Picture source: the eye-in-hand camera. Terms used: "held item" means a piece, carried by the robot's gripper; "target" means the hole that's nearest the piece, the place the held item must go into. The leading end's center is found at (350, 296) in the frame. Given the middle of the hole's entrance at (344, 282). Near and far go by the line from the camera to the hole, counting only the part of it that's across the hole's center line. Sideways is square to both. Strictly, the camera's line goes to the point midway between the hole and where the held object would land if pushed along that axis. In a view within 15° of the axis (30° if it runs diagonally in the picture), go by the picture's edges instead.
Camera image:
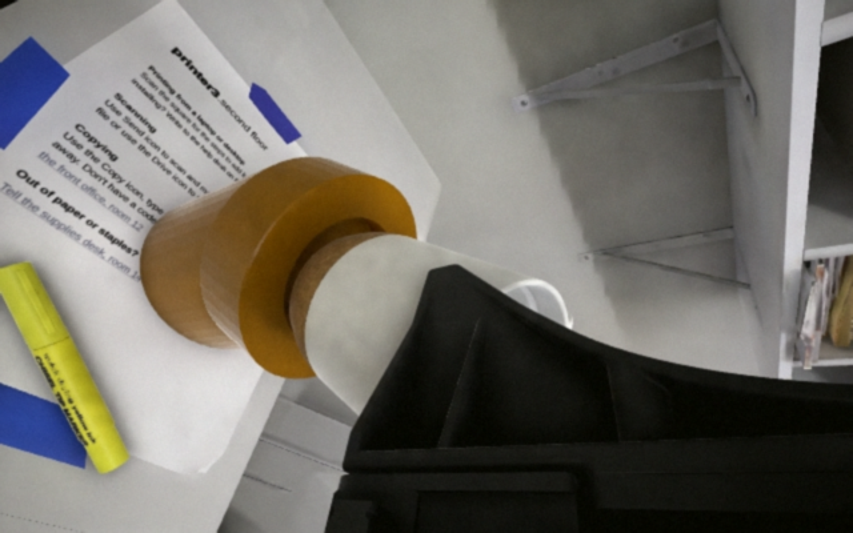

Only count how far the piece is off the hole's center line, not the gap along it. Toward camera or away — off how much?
10.5 mm toward the camera.
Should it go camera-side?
No.
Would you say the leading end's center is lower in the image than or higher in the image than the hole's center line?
Lower
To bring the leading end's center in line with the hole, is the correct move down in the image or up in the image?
Up
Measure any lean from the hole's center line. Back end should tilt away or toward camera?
away
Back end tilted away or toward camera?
toward
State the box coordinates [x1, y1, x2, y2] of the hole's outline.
[283, 217, 392, 343]
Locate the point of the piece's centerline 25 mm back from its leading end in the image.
(374, 311)
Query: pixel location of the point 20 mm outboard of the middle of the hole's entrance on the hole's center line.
(365, 295)
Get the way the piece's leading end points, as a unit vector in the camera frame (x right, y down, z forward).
[-0.65, -0.27, 0.71]
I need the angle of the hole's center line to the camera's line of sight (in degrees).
48.5°
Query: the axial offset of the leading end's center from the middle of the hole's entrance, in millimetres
19.1 mm
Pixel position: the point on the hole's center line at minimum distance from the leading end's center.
(364, 294)
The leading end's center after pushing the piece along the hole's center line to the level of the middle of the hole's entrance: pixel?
(329, 283)
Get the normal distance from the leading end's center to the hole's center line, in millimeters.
11.9 mm
